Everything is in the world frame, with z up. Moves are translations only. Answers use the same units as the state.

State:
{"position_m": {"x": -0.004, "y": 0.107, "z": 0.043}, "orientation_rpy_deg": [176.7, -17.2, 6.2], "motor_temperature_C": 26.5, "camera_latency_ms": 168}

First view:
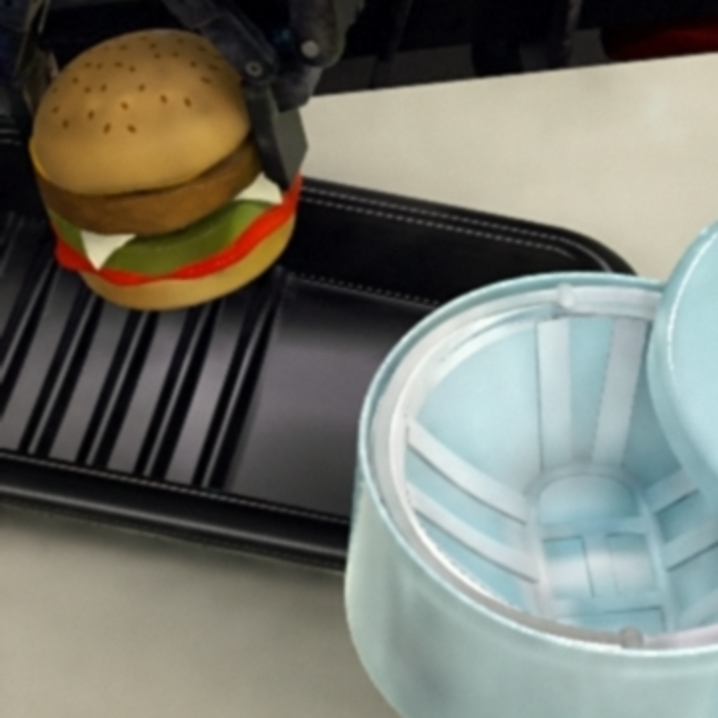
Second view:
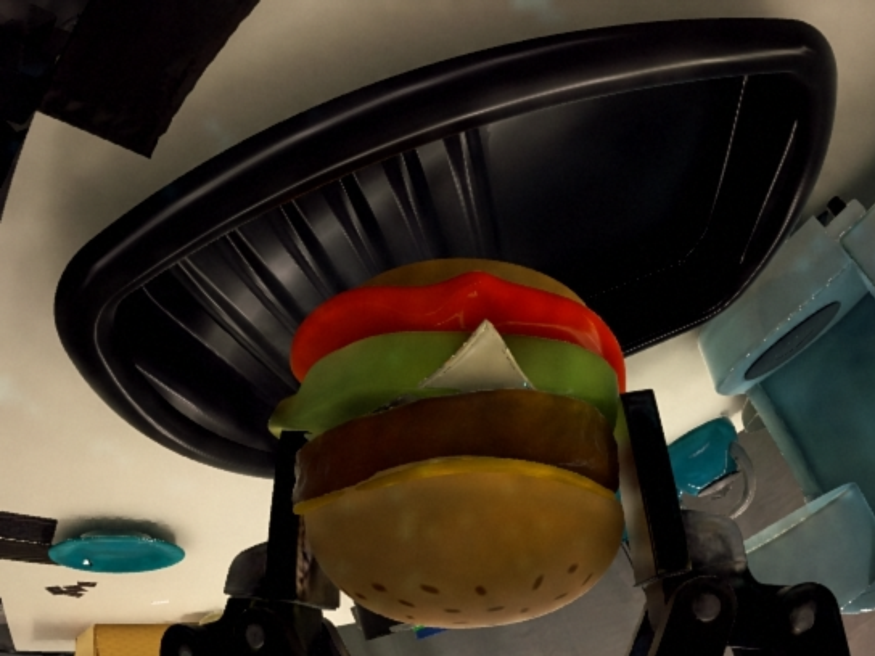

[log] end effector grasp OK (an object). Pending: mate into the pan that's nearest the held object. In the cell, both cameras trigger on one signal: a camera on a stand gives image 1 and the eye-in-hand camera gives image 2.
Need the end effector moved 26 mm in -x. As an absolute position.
{"x": -0.030, "y": 0.107, "z": 0.043}
